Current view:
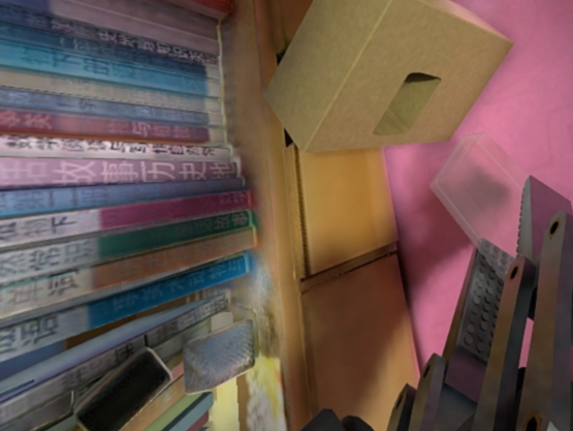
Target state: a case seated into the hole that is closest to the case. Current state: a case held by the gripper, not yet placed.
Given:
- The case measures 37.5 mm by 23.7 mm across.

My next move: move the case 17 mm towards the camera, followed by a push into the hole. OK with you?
Not yet. Tilt the case's rear end 2.8° right, pivoting on its leading end. Turn it 6.4° clockwise, as seen from its rear end. Then make that move, and slide it straight in.

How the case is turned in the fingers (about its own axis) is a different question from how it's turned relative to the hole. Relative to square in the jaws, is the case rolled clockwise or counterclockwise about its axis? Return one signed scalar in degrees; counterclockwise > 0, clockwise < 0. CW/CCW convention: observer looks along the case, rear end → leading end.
1.3

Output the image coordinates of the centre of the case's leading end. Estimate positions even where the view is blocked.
[456, 155]

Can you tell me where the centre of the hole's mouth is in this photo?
[408, 105]

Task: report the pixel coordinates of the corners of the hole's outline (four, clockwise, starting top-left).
[410, 70], [443, 77], [406, 134], [370, 135]

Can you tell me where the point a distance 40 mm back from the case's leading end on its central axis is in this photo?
[506, 213]

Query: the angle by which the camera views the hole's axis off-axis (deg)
56.7°

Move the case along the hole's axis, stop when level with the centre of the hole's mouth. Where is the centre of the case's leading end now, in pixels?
[419, 116]
